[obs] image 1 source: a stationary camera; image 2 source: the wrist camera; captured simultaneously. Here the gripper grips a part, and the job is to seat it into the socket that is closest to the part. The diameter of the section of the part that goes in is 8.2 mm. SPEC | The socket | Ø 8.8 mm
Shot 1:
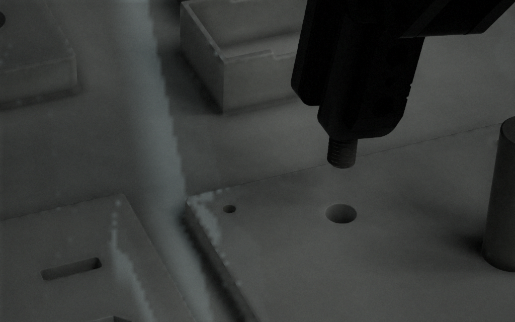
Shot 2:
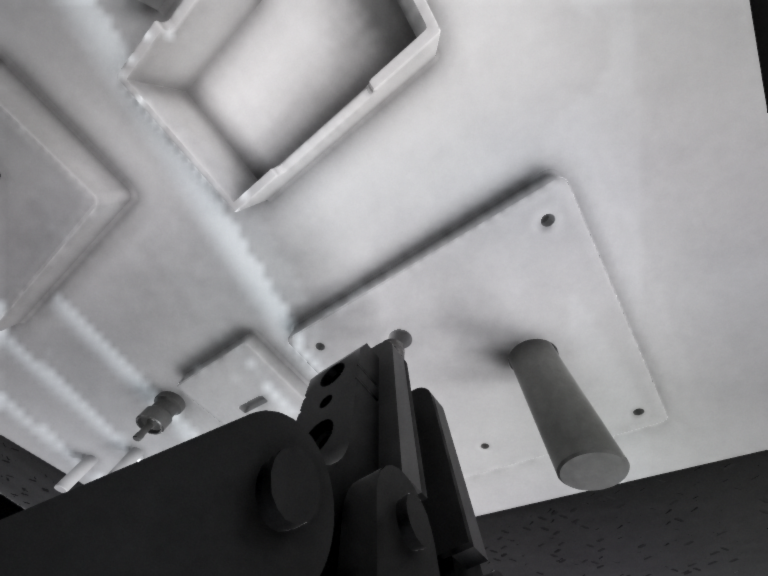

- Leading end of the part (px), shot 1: (341, 160)
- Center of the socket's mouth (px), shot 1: (340, 213)
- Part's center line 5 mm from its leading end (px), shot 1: (342, 146)
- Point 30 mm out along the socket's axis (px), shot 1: (347, 129)
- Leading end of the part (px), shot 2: (392, 348)
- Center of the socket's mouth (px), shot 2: (399, 339)
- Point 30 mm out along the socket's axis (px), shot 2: (394, 403)
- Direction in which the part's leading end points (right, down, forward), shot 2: [0.08, -0.42, 0.90]
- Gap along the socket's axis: 13.8 mm
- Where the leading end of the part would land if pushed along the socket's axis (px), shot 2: (395, 324)
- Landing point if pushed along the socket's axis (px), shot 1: (338, 198)
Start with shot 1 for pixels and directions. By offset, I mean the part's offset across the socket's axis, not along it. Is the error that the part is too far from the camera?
Yes
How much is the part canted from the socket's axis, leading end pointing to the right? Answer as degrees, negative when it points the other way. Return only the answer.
-1
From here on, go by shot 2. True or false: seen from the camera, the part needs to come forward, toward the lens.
False
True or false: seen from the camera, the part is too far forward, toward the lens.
True
